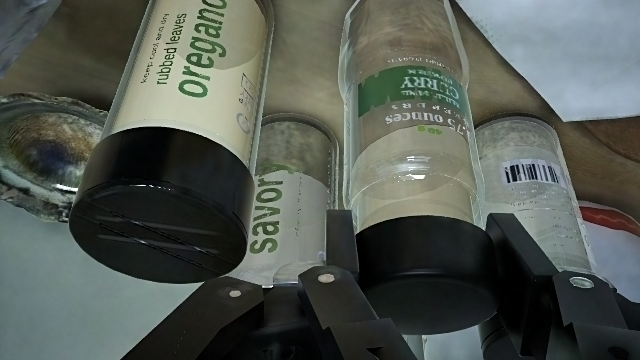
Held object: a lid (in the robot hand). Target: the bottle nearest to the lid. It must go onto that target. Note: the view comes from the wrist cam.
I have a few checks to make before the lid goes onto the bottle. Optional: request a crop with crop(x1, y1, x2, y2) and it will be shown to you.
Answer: crop(310, 110, 560, 360)
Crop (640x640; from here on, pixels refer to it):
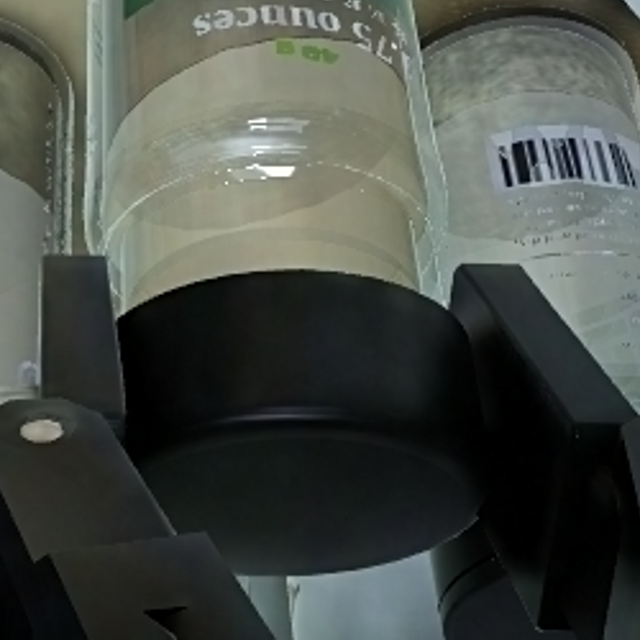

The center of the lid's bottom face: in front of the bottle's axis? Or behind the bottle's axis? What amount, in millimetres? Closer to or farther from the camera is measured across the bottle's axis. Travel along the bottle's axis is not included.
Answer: 0.2 mm behind

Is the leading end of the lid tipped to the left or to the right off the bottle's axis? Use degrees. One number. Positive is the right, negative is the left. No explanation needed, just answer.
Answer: 1

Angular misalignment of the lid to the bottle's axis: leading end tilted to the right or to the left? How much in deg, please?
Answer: 1 degree right

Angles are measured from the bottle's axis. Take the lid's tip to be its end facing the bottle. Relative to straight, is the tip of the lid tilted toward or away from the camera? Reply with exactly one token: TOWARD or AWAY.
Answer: TOWARD

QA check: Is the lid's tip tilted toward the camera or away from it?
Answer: The tip is tilted 5° toward the camera.
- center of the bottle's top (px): (272, 330)
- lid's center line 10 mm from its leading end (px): (283, 449)
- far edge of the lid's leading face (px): (284, 444)
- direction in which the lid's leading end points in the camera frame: [0.03, -0.82, 0.57]
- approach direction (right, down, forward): [0.03, -0.77, 0.64]
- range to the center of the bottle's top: 17.3 cm
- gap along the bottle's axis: 4.3 mm
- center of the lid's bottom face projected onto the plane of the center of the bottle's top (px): (274, 331)
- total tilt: 5 degrees
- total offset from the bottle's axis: 0.2 mm
